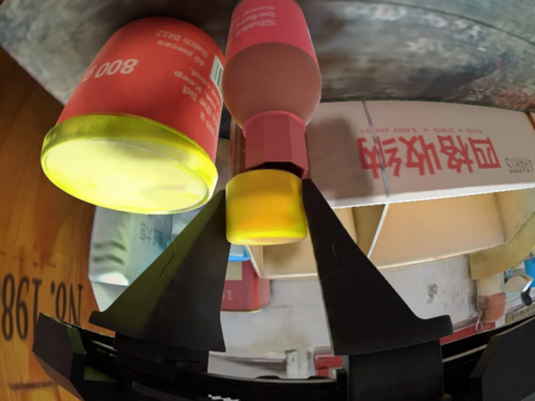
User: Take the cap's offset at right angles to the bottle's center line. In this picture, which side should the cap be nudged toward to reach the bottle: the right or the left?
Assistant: It should be nudged toward the right.
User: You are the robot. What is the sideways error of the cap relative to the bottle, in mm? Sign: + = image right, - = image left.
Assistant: -5.4 mm
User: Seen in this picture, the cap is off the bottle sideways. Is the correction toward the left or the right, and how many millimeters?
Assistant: Toward the right, 5.4 mm
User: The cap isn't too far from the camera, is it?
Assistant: Yes, it is.
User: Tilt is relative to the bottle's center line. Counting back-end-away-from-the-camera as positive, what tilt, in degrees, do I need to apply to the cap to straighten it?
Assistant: -3 degrees
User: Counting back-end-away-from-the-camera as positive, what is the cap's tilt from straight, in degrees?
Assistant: 3 degrees
